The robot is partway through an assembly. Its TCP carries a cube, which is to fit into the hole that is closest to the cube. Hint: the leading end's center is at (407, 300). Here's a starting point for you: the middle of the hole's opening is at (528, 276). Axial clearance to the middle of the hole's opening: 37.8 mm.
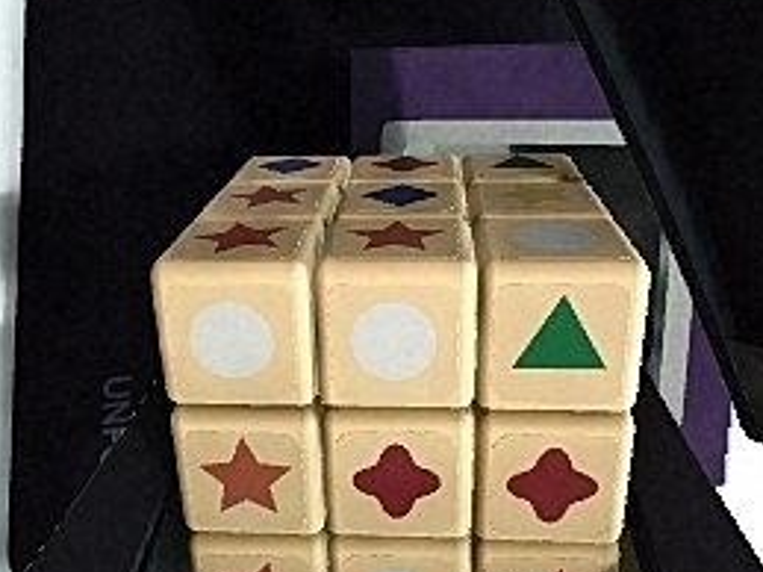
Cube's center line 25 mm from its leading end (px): (403, 361)
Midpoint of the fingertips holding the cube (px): (401, 298)
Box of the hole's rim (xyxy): [402, 143, 678, 412]
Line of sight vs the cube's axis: 23°
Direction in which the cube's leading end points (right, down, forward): [0.09, -0.38, 0.92]
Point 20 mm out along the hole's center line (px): (519, 296)
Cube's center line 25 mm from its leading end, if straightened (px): (370, 337)
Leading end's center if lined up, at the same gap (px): (508, 319)
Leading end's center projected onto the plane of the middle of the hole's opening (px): (445, 261)

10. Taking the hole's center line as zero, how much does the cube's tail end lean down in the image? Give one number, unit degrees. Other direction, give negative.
+9

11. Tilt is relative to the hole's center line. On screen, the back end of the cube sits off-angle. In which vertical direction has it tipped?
Down

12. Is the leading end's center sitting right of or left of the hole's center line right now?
Left

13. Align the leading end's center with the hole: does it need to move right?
Yes

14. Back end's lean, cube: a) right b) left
a

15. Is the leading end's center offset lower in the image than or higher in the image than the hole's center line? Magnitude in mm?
2.1 mm higher

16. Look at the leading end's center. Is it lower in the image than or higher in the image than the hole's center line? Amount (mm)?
2.1 mm higher
